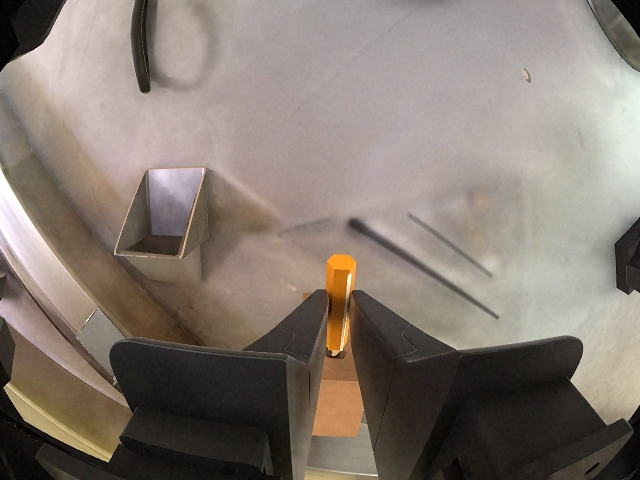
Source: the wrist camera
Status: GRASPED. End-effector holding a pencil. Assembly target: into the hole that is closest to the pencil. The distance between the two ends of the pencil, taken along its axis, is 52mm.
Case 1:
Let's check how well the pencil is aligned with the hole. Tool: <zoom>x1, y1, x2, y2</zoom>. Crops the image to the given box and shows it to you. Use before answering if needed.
<zoom>230, 280, 390, 440</zoom>
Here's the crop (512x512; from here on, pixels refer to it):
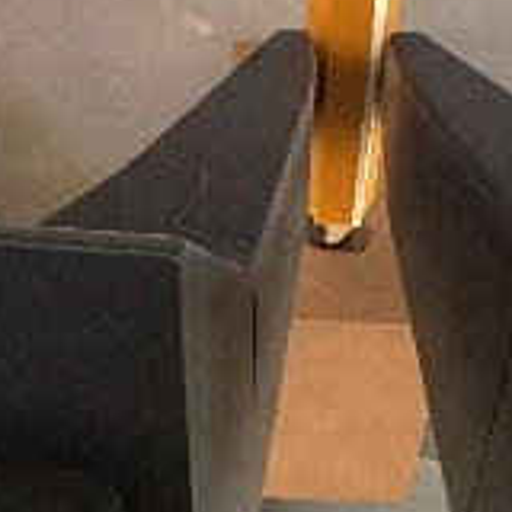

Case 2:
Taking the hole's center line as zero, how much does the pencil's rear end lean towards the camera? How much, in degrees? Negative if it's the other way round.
+16

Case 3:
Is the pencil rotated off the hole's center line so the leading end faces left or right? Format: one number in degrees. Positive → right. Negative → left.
+1

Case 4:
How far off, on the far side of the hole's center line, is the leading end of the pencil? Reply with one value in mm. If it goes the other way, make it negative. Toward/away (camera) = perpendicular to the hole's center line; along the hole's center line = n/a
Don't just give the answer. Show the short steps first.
Leading end at (331, 244), hole at (338, 232)
Gap along the axis ≈ 6.9 mm
Pushed straight in, it lands at (326, 281)
Its miss has a component of 49.2 px closer to the camera
Scale that way ≈ 4.08 px/mm
Offset = 49.2 / 4.08 = 12.1 mm
Answer: -12.1
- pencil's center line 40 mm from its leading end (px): (350, 29)
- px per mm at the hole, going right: 6.5
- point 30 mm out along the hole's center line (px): (359, 61)
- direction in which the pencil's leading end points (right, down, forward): [-0.02, 0.85, 0.52]
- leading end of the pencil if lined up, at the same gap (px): (343, 196)
